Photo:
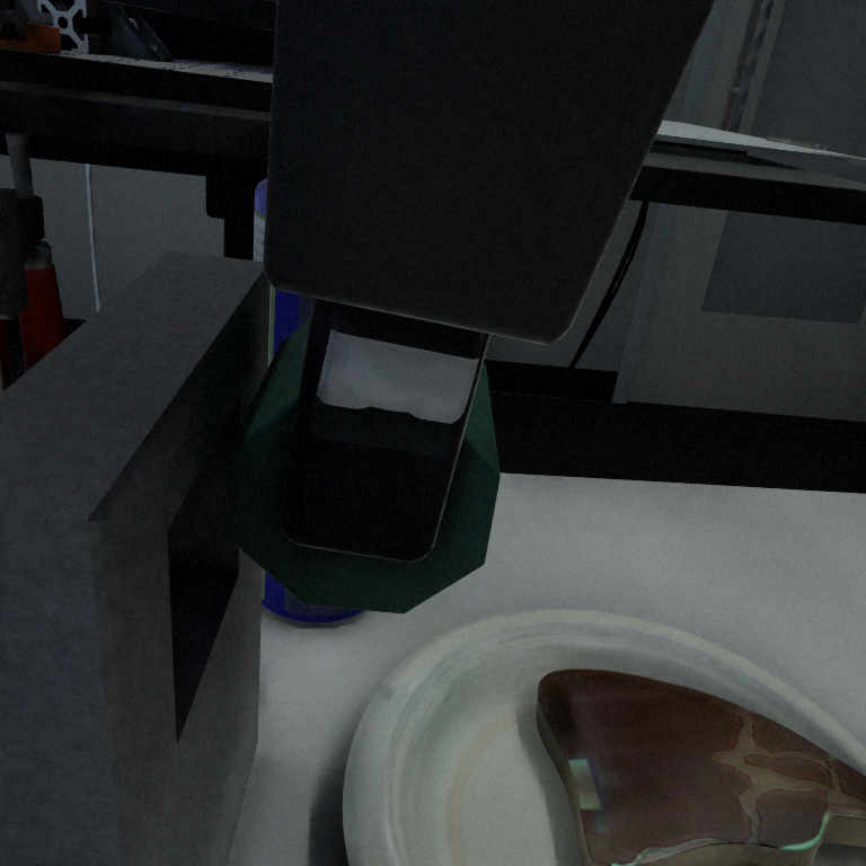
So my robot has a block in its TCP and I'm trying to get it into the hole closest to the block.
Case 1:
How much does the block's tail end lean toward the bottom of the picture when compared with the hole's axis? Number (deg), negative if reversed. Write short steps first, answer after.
Leading end at [257, 431]
30 mm back along its center line: [436, 449]
If it were straight, that would be at [436, 451]
The difference has a component of 1.7 px toward the top of the picture
At about 5.93 px/mm, that's 1.7 / 5.93 = 0.3 mm
Its tail end leans asin(0.3 / 30) = 1° that way, so its leading end points toward the bottom of the picture
=> -1

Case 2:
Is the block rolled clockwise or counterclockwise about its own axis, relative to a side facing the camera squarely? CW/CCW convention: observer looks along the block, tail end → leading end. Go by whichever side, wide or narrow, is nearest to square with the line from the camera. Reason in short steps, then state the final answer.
Across its leading end, its midline runs from [257, 479] to [257, 380]
Square to the camera, that would run from [251, 488] to [263, 375]
So it's rolled about 30° counterclockwise
=> Counterclockwise

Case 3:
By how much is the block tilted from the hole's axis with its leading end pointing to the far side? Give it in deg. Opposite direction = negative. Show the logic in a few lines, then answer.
Leading end at [257, 431]
30 mm back along its center line: [436, 449]
If it were straight, that would be at [436, 451]
The difference has a component of 0.1 px to the near side
At about 0.6 px/mm, that's 0.1 / 0.6 = 0.2 mm
Its tail end leans asin(0.2 / 30) = 0° that way
=> 0

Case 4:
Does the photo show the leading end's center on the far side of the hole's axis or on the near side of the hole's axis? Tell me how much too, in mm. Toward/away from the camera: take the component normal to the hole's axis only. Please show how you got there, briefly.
Leading end at [257, 431], hole at [210, 557]
Gap along the axis ≈ 4.4 mm
Pushed straight in, it lands at [231, 428]
Its miss has a component of 2.9 px to the far side
Scale that way ≈ 1.27 px/mm
Offset = 2.9 / 1.27 = 2.3 mm
=> 2.3 mm to the far side

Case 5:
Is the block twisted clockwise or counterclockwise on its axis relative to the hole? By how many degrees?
1 deg counterclockwise
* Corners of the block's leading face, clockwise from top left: [280, 334], [278, 425], [230, 550], [228, 441]
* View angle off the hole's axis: 78 deg
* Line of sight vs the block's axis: 80 deg
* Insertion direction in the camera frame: [-0.99, -0.11, -0.05]
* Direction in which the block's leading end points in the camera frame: [-0.99, -0.10, -0.05]
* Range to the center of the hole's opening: 13.1 cm
